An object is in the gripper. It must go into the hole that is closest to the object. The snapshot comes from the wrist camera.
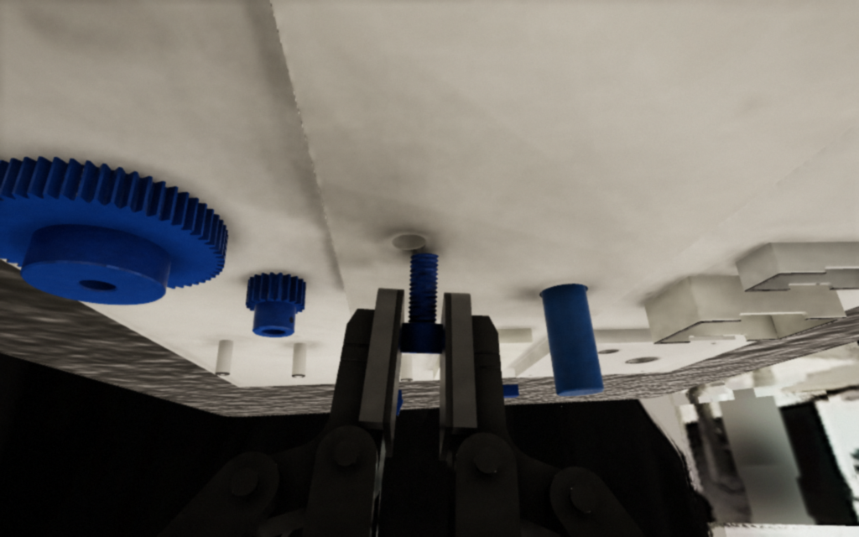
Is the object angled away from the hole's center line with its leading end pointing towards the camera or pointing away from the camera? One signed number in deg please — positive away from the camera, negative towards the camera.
-13

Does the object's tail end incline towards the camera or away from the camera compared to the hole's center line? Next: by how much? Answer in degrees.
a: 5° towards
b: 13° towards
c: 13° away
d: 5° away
c

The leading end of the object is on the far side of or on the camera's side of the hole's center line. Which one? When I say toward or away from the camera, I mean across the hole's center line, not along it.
far side

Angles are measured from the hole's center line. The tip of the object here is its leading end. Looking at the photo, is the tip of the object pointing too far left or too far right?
It's pointing too far right.

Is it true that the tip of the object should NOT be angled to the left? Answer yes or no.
no

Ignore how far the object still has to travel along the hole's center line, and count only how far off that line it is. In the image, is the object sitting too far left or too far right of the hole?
Right

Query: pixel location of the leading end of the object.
(424, 255)

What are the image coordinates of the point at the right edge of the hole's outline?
(425, 242)

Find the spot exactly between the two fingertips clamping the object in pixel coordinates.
(422, 331)

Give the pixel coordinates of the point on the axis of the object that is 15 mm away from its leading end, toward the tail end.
(422, 310)

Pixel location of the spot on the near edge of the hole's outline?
(408, 235)

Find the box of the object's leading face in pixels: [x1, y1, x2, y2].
[410, 252, 438, 258]

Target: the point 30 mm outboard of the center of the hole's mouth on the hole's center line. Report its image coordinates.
(412, 352)

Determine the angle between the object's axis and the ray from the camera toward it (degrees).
79

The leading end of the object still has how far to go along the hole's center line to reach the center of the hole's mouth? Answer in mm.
2.2 mm

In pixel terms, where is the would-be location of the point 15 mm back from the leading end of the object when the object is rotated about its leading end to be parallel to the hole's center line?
(427, 307)

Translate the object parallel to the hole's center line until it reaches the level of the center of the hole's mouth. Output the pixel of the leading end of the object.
(424, 248)
